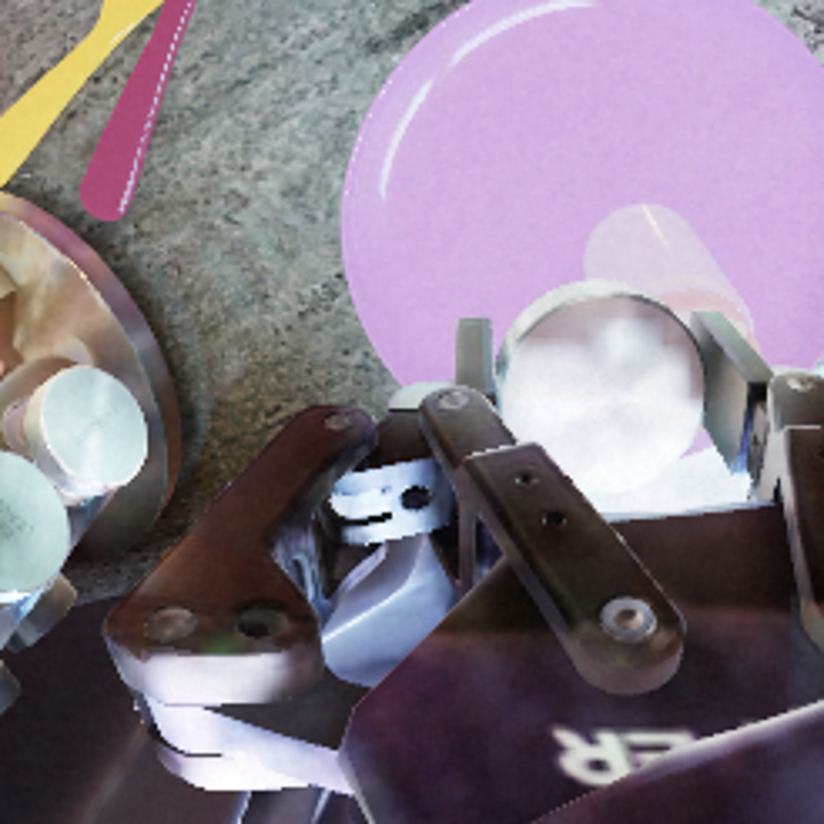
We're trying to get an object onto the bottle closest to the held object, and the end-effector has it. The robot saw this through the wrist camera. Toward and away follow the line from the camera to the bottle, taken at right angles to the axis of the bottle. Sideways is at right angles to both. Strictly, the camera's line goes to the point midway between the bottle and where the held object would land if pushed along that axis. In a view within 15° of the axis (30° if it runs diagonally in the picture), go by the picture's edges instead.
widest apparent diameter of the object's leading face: 202 px
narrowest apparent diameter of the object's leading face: 186 px
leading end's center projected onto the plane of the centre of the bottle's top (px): (586, 335)
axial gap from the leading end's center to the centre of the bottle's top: 22.4 mm
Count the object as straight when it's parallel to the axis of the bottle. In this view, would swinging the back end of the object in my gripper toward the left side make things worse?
No
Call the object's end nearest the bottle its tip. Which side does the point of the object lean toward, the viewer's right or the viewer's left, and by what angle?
The viewer's left, 7°
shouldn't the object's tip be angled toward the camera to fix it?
yes
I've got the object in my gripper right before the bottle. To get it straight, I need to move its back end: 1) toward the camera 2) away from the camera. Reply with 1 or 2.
2
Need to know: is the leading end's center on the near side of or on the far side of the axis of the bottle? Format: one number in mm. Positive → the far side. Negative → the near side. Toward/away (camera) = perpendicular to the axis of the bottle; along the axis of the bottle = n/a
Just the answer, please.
-19.7
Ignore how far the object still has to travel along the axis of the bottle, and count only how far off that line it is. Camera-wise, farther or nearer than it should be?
Nearer
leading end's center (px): (594, 378)
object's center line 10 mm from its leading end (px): (602, 393)
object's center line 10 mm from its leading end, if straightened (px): (598, 401)
